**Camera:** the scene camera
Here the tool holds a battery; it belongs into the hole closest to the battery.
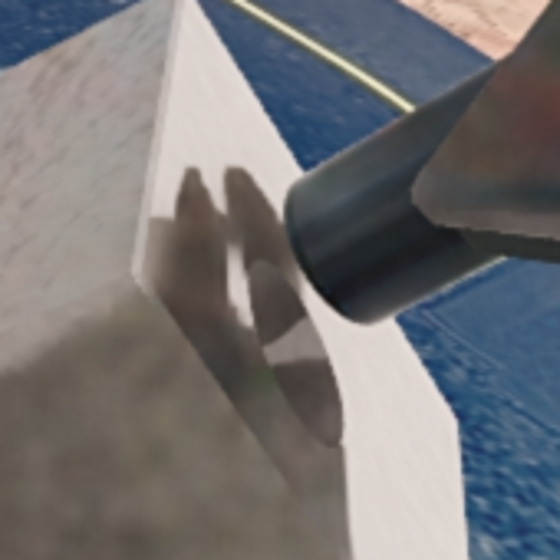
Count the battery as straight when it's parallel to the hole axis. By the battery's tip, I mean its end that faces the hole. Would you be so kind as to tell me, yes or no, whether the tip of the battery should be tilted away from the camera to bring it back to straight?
No

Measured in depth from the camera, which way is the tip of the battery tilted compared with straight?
Away from the camera
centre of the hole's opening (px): x=297, y=352
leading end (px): x=332, y=253
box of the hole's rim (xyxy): [247, 259, 344, 447]
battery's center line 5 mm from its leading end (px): x=379, y=227
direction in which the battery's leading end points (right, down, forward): [-0.71, 0.43, 0.56]
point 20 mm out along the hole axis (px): x=512, y=261
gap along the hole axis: 6.4 mm
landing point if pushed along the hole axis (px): x=266, y=283
